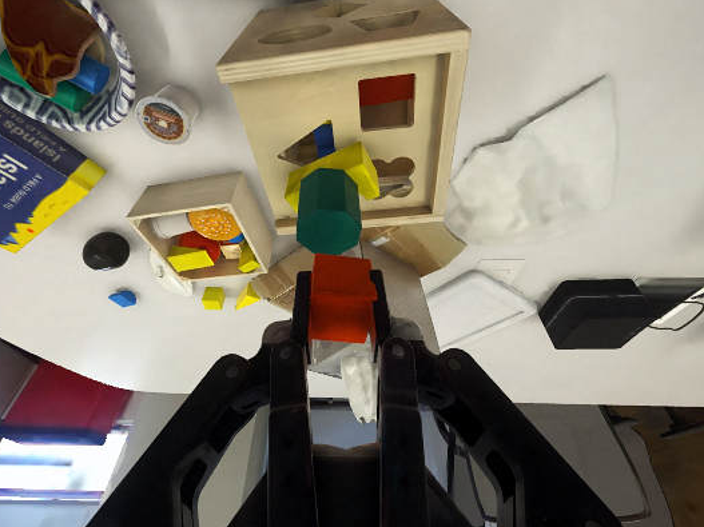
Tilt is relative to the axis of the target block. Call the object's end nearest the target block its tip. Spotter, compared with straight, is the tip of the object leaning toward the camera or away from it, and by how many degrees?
Away from the camera, 13.8°

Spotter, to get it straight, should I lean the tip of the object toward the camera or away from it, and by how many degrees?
Toward the camera, 13.8°

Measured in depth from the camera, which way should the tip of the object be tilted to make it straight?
Toward the camera

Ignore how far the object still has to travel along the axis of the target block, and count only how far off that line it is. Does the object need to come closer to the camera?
Yes.

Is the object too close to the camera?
No.

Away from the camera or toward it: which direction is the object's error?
Away from the camera.

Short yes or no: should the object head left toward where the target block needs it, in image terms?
Yes

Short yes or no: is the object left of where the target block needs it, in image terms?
No
